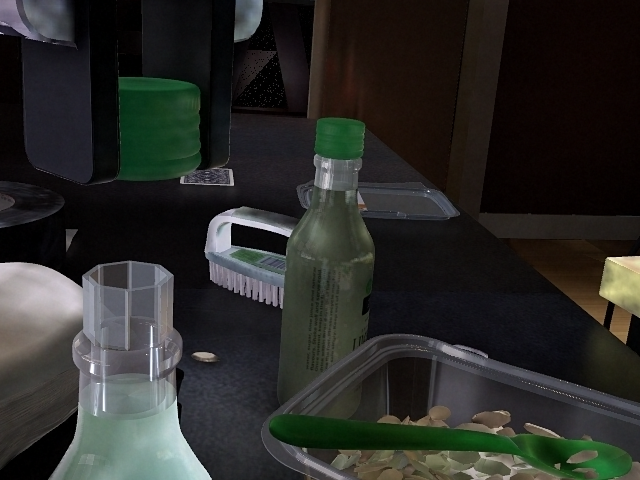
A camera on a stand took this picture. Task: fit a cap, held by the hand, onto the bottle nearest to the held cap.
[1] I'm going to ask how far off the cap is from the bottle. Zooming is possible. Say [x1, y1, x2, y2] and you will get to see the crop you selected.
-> [0, 0, 380, 380]
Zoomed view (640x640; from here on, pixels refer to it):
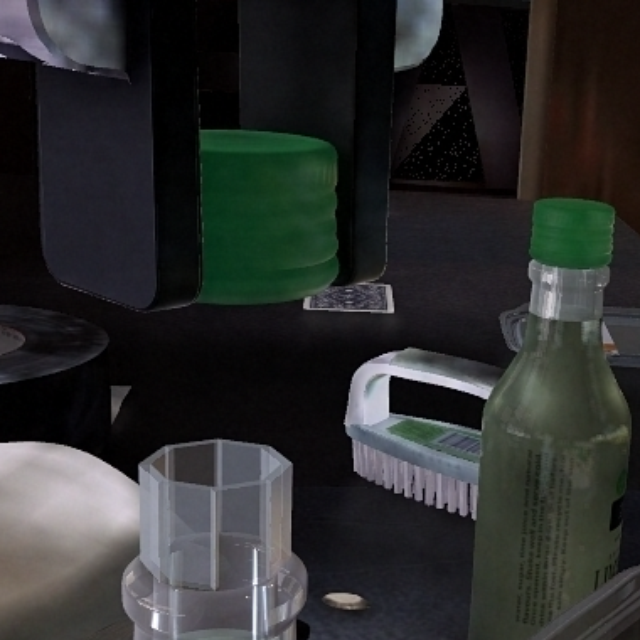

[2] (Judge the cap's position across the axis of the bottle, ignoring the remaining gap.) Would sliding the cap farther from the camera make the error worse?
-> No

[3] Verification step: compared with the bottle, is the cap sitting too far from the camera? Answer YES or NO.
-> NO

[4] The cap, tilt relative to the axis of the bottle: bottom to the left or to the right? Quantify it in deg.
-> Right, 1°

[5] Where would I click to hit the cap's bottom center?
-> (235, 284)

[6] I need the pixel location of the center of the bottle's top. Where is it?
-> (216, 463)

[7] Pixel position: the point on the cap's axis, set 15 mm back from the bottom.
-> (234, 163)

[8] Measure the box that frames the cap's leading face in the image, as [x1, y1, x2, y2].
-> [132, 263, 336, 307]

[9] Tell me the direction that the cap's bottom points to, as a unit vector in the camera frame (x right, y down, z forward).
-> [-0.06, 0.95, 0.30]

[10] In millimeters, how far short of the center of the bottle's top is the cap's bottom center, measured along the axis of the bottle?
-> 26.7 mm
